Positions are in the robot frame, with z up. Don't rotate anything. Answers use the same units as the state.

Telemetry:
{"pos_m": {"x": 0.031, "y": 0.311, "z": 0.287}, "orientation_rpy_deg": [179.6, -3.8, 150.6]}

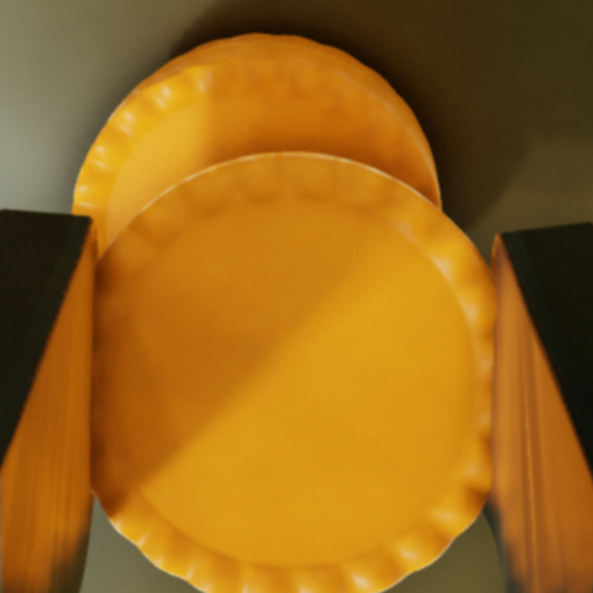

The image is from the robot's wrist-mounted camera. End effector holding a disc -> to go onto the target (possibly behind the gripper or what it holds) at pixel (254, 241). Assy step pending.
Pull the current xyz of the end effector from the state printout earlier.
{"x": 0.031, "y": 0.311, "z": 0.287}
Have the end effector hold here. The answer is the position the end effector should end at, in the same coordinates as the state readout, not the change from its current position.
{"x": 0.031, "y": 0.311, "z": 0.287}
